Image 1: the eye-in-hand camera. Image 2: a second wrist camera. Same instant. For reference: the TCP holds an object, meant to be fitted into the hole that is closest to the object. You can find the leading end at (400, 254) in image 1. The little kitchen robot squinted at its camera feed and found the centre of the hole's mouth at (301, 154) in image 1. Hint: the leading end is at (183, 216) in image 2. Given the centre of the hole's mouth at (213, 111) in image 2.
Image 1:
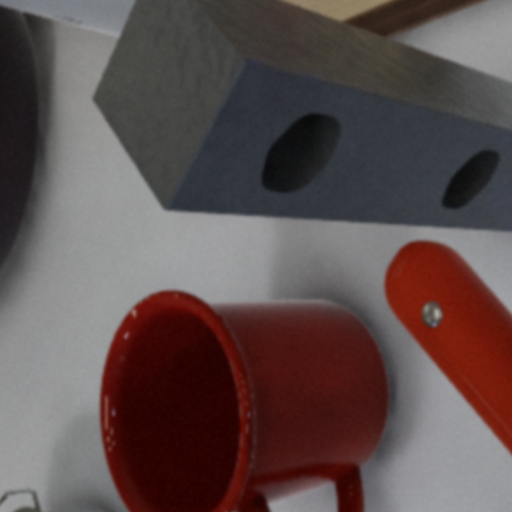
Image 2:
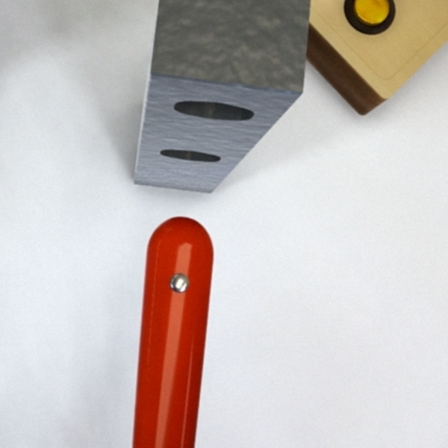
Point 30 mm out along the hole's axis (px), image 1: (381, 251)
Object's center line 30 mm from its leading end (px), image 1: (492, 359)
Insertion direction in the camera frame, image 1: [-0.59, -0.66, 0.46]
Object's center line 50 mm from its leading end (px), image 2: (165, 413)
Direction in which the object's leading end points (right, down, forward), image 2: [0.08, -0.98, 0.17]
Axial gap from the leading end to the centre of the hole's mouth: 26.2 mm
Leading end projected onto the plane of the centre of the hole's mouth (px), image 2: (193, 120)
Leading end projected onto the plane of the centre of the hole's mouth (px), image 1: (334, 174)

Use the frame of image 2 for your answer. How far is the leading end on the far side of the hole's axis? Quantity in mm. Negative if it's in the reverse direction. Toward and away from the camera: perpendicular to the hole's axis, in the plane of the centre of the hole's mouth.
11.7

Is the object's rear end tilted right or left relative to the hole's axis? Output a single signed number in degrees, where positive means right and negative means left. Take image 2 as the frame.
1
